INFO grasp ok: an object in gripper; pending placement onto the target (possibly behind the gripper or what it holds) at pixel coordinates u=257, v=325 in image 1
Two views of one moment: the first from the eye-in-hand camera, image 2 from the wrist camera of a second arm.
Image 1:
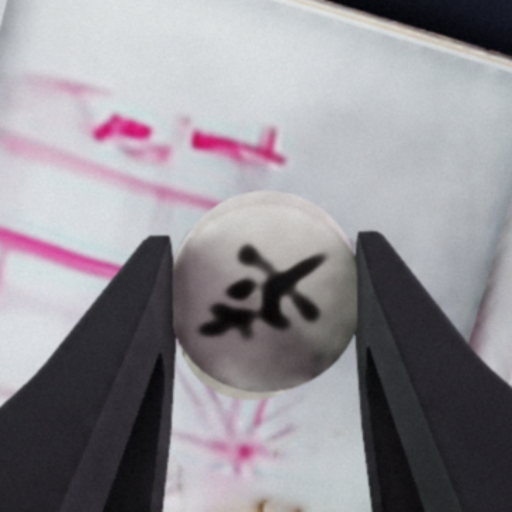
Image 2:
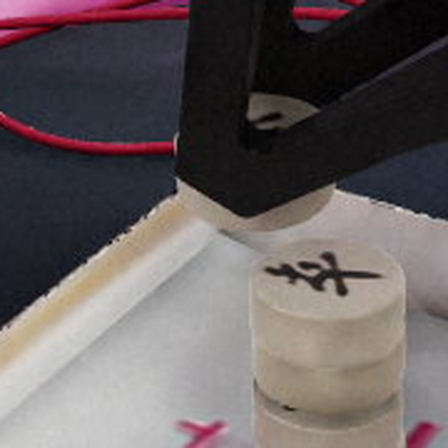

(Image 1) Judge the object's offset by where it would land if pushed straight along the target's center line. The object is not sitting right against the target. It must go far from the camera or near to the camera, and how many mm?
Far from the camera, by 12.0 mm.

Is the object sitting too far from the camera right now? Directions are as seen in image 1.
No

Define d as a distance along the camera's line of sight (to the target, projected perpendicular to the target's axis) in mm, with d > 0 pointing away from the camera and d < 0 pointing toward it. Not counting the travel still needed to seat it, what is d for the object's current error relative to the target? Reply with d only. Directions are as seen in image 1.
-12.0

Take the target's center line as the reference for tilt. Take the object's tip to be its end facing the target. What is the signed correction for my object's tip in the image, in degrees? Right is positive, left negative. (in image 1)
-6.3°

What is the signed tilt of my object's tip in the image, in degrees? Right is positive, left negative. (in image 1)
6.3°

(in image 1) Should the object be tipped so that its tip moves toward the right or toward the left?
Its tip should move toward the left.

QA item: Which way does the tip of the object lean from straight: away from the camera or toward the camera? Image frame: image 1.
The tip leans 2.3° away from the camera.

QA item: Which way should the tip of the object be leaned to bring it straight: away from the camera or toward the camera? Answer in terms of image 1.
The tip should be leaned 2.3° toward the camera.
